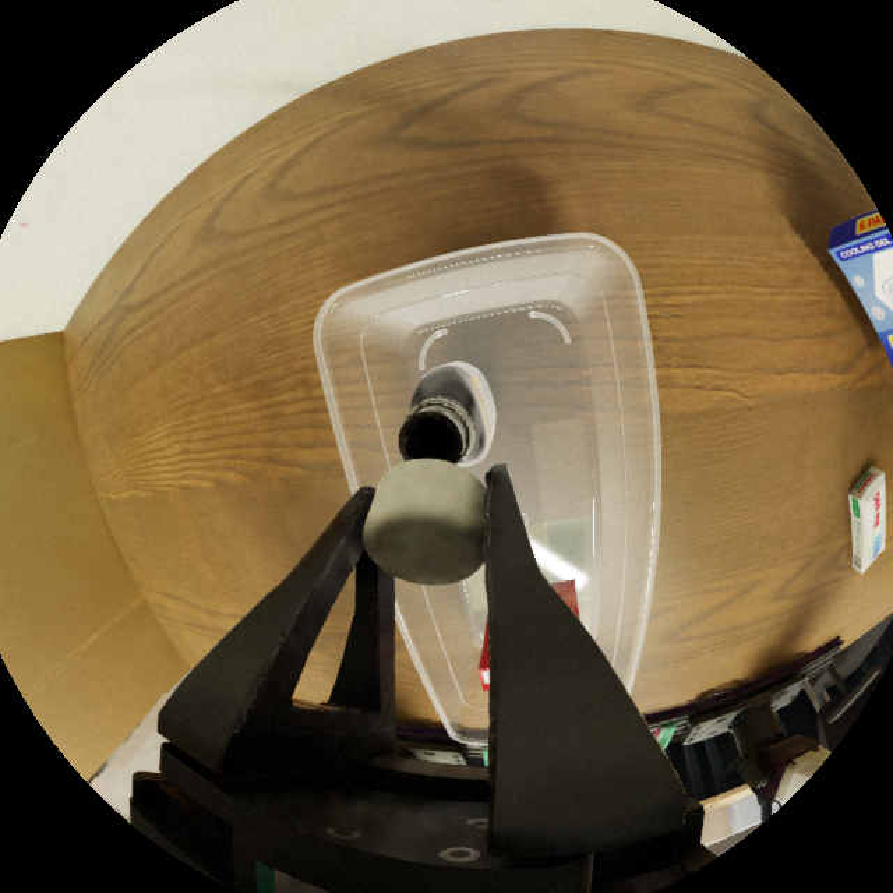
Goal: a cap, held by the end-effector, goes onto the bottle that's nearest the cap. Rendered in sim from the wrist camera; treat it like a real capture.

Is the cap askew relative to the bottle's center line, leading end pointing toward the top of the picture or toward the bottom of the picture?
up
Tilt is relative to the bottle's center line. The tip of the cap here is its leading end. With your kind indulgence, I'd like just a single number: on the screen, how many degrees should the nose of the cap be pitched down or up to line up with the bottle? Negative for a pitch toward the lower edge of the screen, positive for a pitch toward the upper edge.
-17°
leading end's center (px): (432, 504)
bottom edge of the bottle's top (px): (430, 475)
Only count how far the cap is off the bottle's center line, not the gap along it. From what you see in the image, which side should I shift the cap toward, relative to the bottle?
The left
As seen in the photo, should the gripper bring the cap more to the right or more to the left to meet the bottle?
It should bring it more to the left.
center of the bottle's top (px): (429, 444)
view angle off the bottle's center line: 21 degrees
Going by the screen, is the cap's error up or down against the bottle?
The error is down on the screen.
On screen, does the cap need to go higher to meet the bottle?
Yes
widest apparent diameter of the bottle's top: 66 px
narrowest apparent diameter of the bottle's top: 62 px
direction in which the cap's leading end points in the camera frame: [0.09, -0.55, 0.83]
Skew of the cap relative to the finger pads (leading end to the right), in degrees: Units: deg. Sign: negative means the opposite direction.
0
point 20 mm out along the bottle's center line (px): (414, 461)
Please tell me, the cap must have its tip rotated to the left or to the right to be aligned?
To the right.
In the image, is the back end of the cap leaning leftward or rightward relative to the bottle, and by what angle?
Rightward, 5°
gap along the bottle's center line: 38.6 mm
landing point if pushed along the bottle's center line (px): (456, 458)
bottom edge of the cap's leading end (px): (435, 542)
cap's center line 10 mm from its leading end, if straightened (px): (422, 523)
